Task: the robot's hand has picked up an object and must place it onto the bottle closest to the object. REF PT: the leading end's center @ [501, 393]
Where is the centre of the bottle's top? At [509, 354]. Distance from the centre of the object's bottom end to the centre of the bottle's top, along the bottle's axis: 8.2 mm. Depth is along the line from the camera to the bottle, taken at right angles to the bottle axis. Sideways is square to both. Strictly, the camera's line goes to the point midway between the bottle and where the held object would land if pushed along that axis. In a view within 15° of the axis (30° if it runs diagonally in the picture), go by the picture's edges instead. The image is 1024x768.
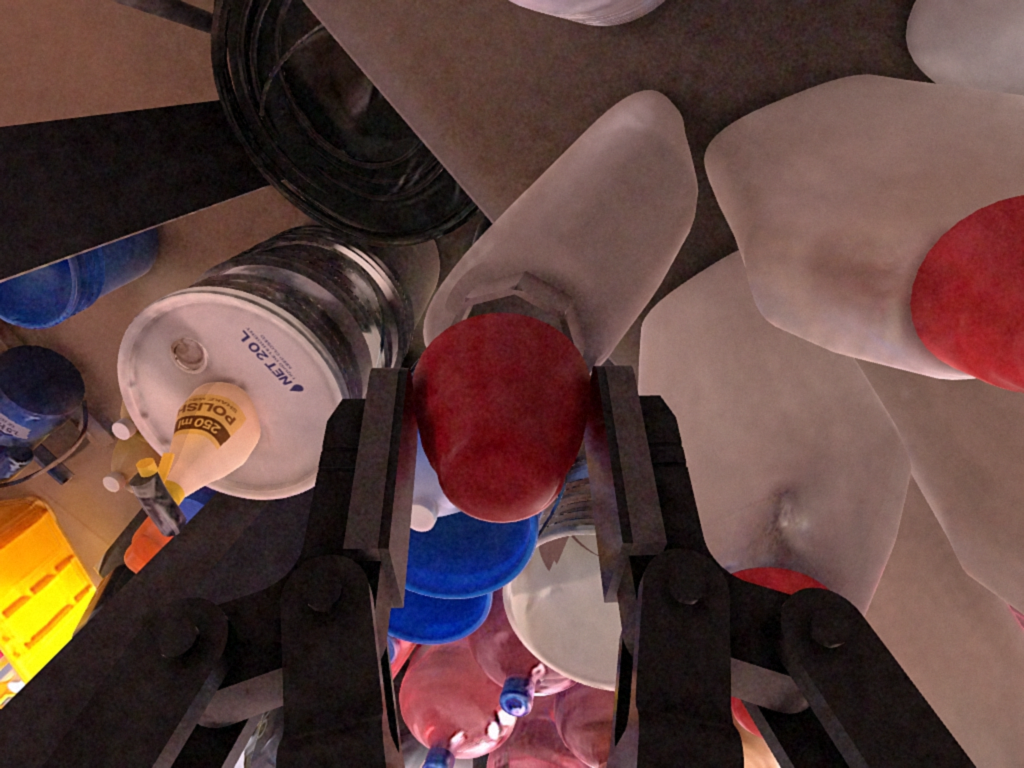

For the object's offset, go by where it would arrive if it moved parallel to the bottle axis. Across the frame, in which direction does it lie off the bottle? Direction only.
right
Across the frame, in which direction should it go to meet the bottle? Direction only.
left
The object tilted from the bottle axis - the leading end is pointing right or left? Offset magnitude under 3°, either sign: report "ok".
Left
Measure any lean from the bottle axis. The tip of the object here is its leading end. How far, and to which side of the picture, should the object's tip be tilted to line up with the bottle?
12° to the right
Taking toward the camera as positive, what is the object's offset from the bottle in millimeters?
-4.4 mm
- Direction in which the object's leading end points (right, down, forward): [-0.01, -0.48, 0.88]
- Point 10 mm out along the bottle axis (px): [499, 374]
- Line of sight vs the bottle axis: 26°
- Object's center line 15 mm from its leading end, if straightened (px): [484, 430]
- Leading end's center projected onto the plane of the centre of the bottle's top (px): [509, 375]
